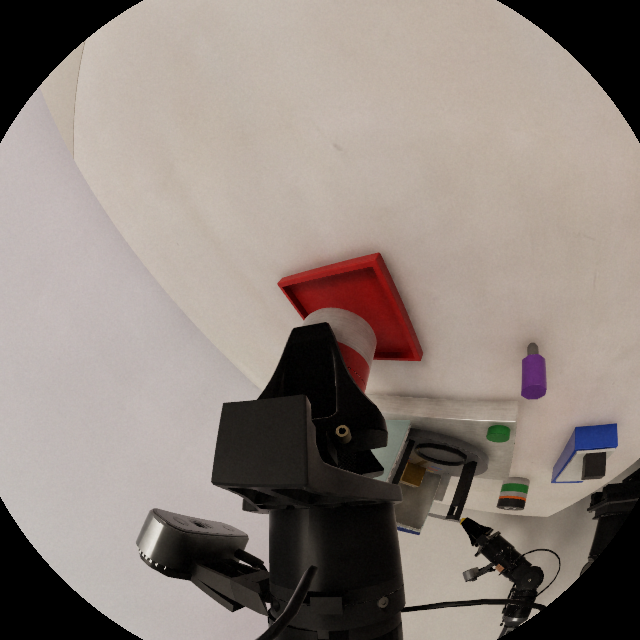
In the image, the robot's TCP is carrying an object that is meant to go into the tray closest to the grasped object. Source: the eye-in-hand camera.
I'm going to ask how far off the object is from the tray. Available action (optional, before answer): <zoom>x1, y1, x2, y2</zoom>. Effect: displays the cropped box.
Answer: <zoom>230, 160, 480, 410</zoom>
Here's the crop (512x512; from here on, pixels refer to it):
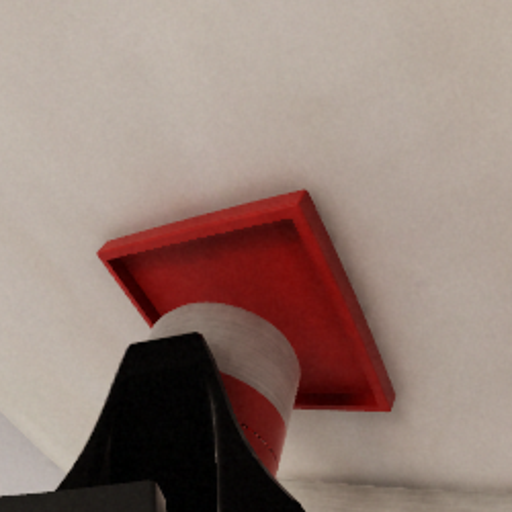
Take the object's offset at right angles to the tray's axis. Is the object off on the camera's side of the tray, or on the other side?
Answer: the camera's side
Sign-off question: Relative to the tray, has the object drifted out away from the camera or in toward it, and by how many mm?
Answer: In toward the camera, 5.7 mm
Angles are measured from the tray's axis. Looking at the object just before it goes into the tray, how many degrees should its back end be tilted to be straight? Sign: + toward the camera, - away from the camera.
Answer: -5.6°
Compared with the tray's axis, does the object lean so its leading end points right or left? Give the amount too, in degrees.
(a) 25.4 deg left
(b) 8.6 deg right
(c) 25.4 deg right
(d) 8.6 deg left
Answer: d
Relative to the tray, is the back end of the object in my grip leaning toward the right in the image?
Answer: Yes
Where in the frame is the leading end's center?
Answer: (225, 356)
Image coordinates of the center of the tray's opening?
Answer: (240, 331)
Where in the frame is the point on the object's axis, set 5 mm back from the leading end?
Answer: (221, 367)
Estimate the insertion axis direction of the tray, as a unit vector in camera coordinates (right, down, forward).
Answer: [0.47, -0.69, 0.55]
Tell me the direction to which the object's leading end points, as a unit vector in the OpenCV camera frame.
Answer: [0.31, -0.70, 0.64]
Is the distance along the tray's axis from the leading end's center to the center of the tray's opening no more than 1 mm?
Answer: No
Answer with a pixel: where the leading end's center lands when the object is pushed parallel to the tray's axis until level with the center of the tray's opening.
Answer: (244, 322)
